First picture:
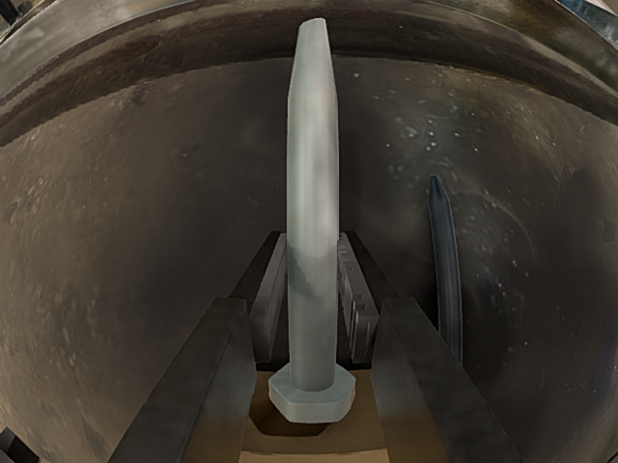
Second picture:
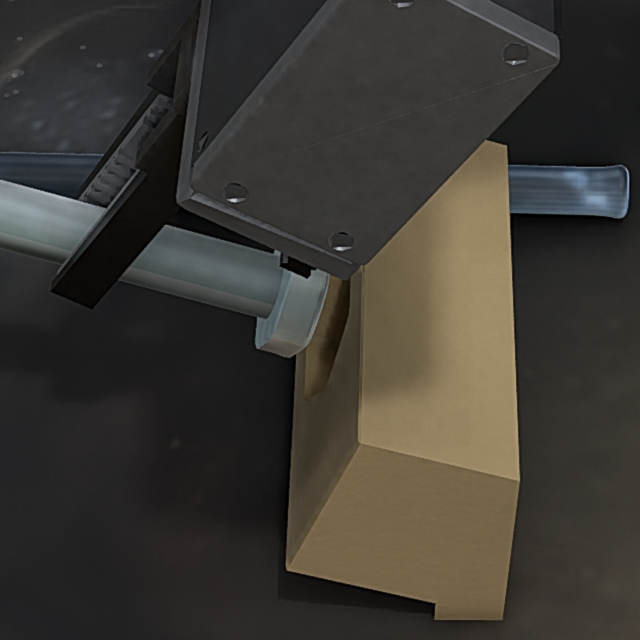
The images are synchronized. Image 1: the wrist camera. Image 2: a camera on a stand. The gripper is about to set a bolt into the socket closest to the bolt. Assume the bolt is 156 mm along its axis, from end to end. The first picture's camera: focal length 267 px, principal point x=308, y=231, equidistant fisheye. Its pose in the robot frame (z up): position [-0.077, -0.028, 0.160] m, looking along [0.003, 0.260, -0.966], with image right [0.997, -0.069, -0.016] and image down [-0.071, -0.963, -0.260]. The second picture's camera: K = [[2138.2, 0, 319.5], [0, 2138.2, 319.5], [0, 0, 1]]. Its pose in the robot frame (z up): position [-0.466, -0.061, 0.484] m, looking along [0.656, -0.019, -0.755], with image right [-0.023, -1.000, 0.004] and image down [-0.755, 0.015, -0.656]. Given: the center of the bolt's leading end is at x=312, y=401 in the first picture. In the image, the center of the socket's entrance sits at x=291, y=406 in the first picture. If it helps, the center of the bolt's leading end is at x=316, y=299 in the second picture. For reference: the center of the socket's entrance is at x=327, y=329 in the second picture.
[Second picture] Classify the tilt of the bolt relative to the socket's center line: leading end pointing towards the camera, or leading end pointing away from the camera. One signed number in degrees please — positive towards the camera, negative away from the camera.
0.3
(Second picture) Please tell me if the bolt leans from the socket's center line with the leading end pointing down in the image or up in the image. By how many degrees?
down, 0.9 degrees
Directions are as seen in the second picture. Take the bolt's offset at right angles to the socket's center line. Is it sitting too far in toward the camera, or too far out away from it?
Too far out away from it
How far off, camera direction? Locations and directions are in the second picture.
5.8 mm too far from the camera.
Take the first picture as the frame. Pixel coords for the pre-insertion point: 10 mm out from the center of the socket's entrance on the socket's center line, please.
x=289, y=389
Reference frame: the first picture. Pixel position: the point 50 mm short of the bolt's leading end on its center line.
x=312, y=290
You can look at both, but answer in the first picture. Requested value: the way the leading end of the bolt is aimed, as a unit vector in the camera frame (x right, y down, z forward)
[0.00, 1.00, 0.07]
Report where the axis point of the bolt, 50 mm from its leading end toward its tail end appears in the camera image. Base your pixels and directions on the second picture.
x=138, y=251
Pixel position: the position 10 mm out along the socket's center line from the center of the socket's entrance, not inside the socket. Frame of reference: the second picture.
x=292, y=320
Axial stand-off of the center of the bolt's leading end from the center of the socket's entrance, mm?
3.7 mm
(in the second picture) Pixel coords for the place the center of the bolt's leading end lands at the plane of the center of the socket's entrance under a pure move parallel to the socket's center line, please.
x=329, y=302
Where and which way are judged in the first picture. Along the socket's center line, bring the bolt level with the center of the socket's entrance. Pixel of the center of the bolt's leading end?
x=312, y=407
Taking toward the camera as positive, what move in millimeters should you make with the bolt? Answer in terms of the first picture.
-1.1 mm
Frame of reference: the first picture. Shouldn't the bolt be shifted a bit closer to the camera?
No
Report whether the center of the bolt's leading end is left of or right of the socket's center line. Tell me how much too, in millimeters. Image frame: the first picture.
right, 9.2 mm
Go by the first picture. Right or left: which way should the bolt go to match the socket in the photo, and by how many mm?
Left, 9.2 mm
